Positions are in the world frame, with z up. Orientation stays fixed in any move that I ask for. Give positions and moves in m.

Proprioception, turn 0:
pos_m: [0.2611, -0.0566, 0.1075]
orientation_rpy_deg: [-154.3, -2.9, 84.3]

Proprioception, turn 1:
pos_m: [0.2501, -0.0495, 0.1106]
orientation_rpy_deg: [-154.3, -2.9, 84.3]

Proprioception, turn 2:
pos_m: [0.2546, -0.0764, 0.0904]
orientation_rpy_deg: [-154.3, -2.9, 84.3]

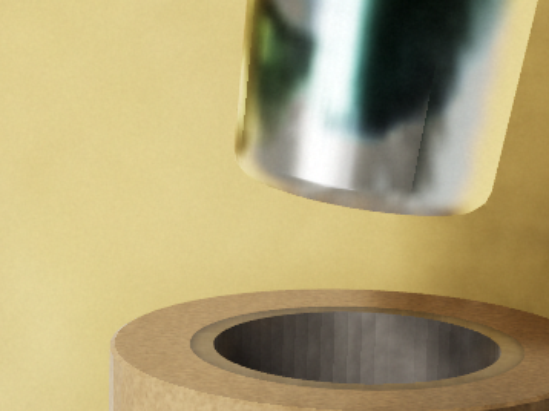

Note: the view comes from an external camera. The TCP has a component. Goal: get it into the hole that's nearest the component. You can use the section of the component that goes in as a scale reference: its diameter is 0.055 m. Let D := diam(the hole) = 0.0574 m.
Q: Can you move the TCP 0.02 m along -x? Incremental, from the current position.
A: [-0.0200, 0.0000, 0.0000]

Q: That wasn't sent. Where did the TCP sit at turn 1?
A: [0.2501, -0.0495, 0.1106]
